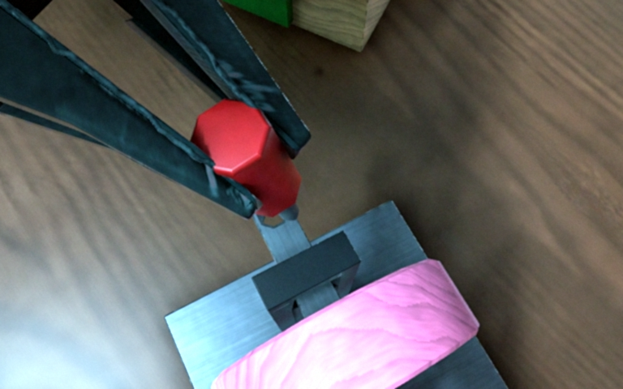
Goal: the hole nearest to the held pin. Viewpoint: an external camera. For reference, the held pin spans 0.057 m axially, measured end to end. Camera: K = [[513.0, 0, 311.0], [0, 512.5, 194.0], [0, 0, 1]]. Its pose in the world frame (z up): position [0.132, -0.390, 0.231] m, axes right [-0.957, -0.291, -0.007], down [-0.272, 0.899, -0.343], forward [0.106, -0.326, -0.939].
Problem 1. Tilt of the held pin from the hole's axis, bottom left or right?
right

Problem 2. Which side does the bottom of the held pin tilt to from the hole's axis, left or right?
right

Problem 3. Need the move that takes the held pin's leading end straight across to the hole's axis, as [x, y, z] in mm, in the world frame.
[6.6, 0.0, 0.0]

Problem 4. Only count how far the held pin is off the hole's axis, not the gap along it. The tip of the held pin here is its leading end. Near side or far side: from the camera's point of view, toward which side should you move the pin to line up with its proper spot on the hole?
Far side

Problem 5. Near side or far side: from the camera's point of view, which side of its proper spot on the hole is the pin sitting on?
Near side

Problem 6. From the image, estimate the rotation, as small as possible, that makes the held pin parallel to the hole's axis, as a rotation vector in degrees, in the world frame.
[5, -9, 0]

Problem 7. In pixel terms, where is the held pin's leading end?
(293, 216)

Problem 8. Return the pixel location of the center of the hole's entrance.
(272, 213)

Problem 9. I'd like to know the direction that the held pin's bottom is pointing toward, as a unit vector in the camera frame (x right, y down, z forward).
[0.18, 0.31, 0.93]

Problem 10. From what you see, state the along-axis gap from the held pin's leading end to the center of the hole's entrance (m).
0.0023 m

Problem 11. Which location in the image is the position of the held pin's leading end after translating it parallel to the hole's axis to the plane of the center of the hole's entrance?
(294, 219)

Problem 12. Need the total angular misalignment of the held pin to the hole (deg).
10°
